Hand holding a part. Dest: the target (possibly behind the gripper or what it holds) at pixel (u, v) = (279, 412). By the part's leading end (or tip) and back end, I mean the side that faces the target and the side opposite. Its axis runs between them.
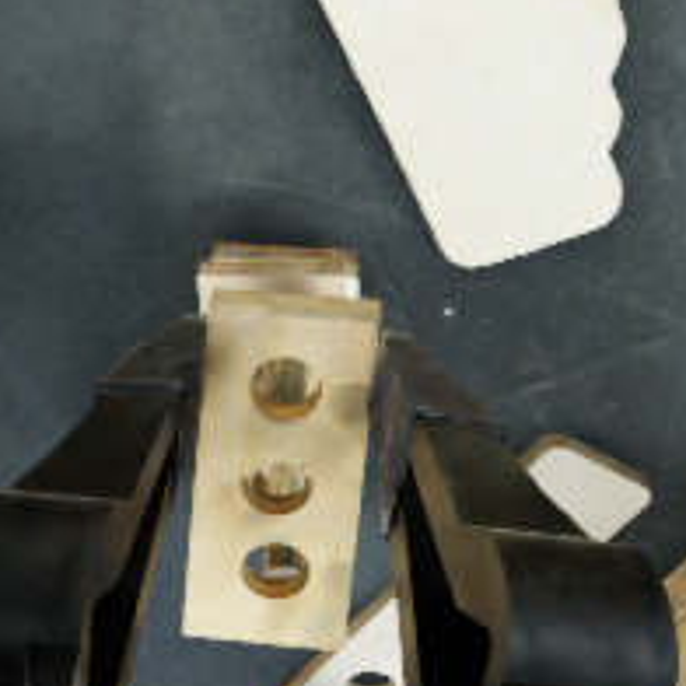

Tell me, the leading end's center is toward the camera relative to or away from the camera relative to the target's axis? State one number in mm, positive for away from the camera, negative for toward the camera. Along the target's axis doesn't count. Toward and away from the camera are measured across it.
-14.1

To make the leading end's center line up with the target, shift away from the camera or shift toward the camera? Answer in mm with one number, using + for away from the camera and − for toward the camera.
14.1

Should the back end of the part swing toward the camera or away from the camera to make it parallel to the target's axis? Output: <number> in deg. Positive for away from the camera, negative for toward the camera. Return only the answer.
8

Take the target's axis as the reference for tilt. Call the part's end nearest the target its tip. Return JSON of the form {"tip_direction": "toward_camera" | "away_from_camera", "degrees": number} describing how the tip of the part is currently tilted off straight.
{"tip_direction": "away_from_camera", "degrees": 8}

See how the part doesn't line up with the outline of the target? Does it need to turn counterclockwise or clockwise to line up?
counterclockwise

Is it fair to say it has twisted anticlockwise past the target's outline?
No

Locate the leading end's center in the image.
[276, 467]

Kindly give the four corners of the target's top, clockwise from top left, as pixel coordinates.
[195, 275], [349, 274], [353, 532], [219, 531]

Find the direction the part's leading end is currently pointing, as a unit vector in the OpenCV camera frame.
[0.02, -0.34, 0.94]

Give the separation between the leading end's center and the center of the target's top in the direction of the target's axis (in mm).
28.7 mm

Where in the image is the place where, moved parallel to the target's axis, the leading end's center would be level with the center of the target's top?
[284, 359]

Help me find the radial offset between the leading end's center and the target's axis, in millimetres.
14.1 mm
